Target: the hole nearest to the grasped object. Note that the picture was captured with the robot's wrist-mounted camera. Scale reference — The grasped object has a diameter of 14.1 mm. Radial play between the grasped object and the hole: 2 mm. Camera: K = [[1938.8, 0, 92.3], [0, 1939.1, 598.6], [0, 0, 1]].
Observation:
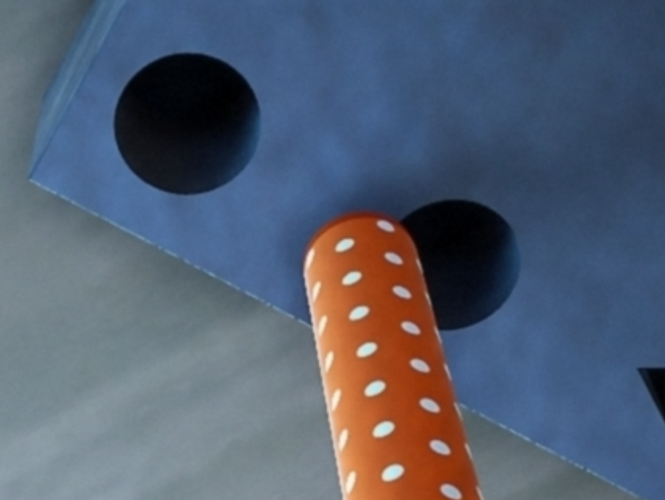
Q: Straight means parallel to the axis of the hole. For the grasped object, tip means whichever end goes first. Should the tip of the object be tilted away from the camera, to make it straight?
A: Yes
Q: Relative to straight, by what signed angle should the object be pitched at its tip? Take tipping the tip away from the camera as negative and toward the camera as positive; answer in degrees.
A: -7°
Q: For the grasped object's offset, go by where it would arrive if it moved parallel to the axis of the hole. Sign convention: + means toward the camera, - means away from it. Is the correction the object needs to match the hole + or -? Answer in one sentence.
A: The correction is -.
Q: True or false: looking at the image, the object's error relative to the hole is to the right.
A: False
